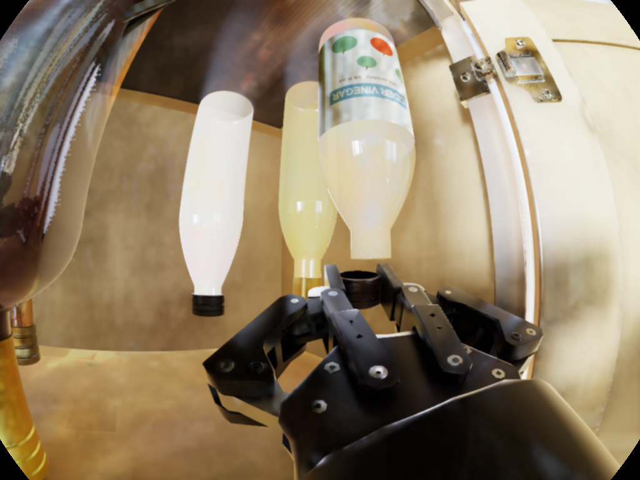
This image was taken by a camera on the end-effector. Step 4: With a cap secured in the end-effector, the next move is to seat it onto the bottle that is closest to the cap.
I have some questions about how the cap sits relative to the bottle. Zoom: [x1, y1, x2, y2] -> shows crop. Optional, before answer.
[290, 200, 420, 330]
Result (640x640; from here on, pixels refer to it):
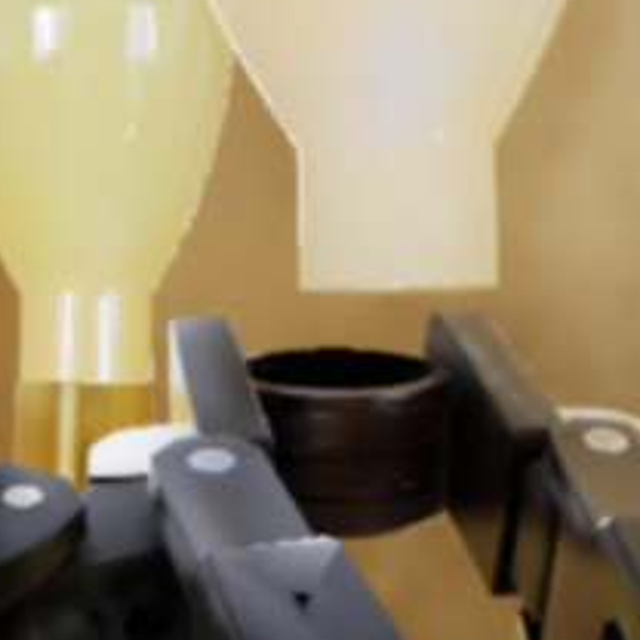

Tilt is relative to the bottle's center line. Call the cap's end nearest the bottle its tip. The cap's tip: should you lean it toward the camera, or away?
away

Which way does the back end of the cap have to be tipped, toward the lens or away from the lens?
Toward the lens

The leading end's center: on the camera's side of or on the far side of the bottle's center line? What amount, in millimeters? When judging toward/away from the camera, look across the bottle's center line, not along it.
Can't tell exactly from this view: probably between 9.0 mm to the camera's side and 15.0 mm to the far side. I'd look again from closer, or from another side.

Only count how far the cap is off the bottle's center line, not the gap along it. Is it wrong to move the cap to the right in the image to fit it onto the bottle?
No

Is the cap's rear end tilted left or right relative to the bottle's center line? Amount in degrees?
Left, 1°

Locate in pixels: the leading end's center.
(336, 367)

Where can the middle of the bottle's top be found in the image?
(398, 287)

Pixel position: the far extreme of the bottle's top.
(396, 293)

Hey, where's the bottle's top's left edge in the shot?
(298, 289)

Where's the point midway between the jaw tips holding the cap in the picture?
(324, 383)

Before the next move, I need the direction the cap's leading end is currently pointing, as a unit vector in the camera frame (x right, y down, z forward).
[-0.01, -1.00, -0.08]

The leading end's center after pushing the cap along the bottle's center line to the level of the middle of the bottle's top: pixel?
(336, 290)
